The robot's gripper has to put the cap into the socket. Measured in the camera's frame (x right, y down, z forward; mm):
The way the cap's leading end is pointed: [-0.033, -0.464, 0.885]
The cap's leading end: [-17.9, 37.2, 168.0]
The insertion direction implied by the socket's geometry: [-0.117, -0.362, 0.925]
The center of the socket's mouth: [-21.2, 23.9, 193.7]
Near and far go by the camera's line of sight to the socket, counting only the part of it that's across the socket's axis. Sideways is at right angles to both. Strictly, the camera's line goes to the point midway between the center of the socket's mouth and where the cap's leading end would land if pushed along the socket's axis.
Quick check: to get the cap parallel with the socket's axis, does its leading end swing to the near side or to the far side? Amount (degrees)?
far side, 6.3°
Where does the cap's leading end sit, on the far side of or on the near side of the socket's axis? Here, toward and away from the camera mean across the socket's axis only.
far side
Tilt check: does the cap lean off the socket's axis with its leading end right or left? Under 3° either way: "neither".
right
